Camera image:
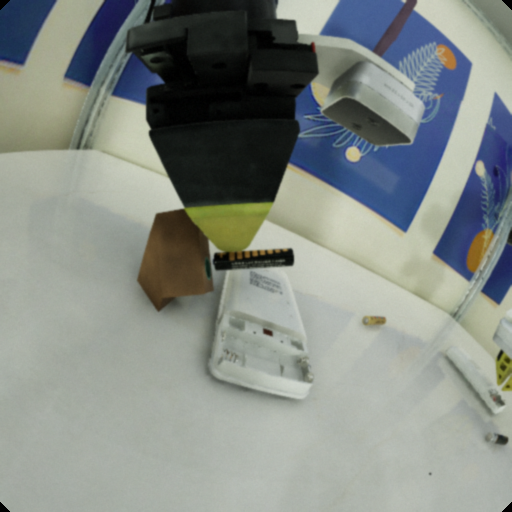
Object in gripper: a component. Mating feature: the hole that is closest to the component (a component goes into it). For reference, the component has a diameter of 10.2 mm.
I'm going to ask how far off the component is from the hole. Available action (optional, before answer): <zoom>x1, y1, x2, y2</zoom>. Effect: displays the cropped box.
<zoom>190, 210, 290, 310</zoom>
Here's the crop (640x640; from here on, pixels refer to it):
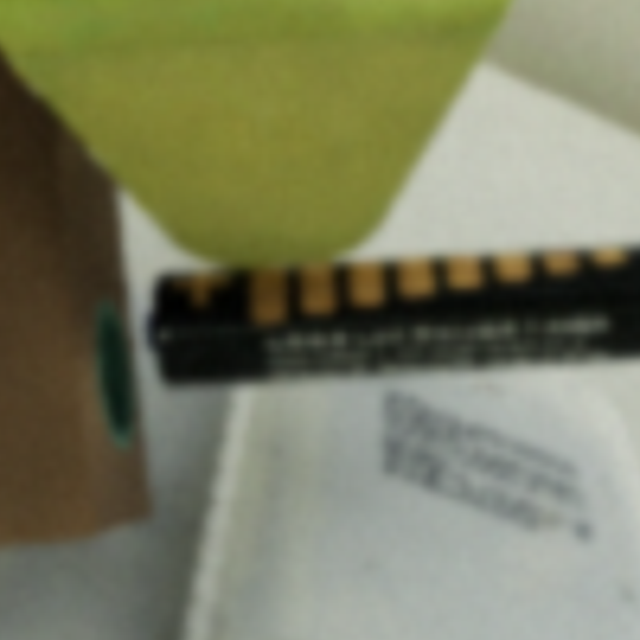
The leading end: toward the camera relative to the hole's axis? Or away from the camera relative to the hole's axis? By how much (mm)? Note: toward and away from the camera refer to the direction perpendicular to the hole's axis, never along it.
Can't tell exactly from this view: probably between 4.0 mm toward and 8.0 mm away. A closer look or another angle would help.
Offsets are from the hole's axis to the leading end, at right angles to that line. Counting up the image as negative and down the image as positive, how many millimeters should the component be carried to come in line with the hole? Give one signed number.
+3.3 mm
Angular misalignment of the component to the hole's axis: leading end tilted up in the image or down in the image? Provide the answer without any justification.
Up
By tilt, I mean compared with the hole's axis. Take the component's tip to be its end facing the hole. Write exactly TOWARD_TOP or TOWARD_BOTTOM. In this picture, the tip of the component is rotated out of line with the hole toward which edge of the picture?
TOWARD_TOP
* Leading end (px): (147, 332)
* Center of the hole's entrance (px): (115, 374)
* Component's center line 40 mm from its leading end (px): (605, 304)
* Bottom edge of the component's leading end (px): (150, 389)
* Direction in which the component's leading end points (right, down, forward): [-1.00, 0.06, -0.04]
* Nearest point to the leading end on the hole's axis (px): (154, 369)
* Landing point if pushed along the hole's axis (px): (107, 336)
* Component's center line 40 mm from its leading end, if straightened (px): (606, 276)
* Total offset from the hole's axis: 3.5 mm
